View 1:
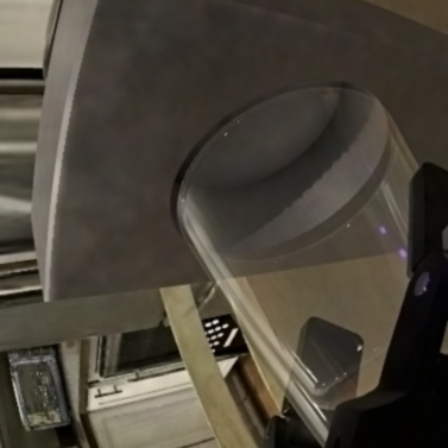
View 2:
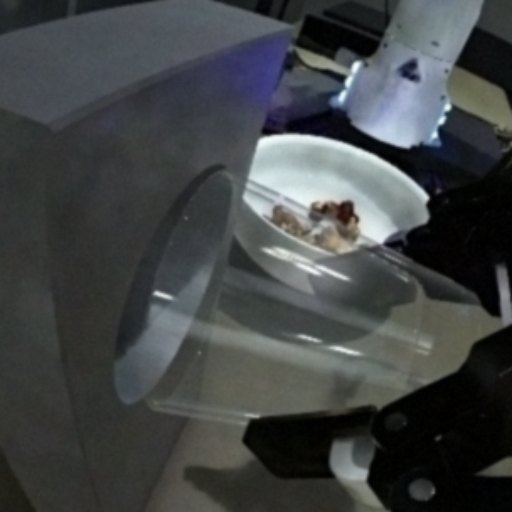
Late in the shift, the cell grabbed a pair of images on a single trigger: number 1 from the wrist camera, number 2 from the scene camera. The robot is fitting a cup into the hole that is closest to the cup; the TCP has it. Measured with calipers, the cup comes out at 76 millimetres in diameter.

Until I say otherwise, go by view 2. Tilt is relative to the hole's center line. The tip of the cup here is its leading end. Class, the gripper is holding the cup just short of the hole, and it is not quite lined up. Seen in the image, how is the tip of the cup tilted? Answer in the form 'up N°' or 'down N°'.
down 5°
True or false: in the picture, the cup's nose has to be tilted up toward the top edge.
True
